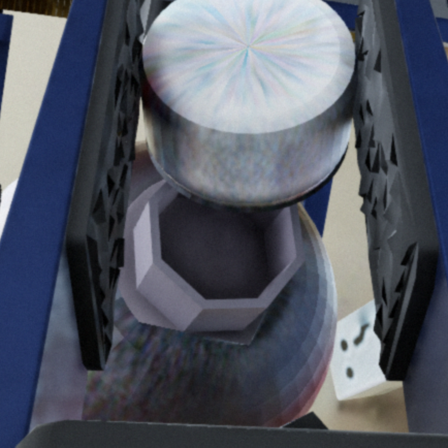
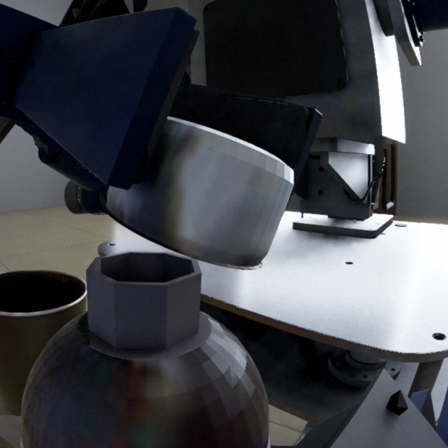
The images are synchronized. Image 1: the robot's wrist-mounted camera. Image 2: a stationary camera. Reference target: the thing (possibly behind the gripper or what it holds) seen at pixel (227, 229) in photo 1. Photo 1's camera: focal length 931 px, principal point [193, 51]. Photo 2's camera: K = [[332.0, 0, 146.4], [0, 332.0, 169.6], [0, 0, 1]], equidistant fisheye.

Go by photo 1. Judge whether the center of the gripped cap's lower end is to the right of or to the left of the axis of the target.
right

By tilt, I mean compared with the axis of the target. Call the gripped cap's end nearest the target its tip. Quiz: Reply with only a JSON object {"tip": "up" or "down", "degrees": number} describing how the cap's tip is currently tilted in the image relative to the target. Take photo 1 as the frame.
{"tip": "down", "degrees": 13.5}

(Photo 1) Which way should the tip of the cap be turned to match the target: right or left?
Left

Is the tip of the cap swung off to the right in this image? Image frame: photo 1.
Yes.

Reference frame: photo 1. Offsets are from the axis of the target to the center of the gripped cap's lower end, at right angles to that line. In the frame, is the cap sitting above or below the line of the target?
Above

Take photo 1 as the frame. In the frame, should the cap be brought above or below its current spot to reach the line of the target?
Below

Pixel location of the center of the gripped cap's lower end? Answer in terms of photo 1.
[246, 127]

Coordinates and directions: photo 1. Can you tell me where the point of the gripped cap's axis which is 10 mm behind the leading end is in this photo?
[246, 85]

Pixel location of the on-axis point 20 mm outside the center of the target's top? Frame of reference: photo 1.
[263, 183]

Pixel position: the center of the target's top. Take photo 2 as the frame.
[144, 264]

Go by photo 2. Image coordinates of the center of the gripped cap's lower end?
[183, 232]

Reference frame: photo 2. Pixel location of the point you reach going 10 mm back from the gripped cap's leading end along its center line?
[202, 183]

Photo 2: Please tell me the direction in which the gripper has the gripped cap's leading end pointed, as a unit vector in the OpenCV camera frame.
[-0.34, 0.94, 0.05]

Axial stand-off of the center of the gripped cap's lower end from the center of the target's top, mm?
9.8 mm

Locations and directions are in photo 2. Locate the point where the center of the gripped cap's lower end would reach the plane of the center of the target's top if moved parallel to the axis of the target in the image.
[183, 281]

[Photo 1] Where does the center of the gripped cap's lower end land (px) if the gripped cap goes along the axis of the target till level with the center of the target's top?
[230, 151]
